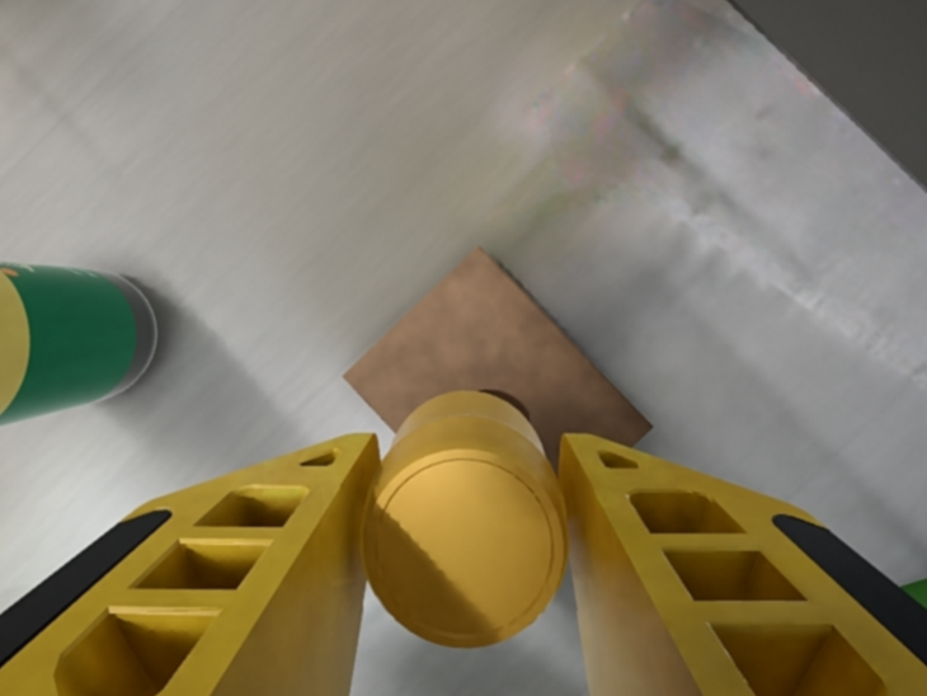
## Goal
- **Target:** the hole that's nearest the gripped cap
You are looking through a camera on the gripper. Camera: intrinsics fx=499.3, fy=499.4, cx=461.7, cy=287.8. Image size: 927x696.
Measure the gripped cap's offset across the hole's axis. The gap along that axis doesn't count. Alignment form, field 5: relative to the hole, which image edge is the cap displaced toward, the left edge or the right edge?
Left edge
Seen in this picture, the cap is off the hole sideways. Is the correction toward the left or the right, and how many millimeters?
Toward the right, 6 mm
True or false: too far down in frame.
False
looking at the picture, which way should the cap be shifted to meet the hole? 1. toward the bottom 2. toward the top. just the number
1
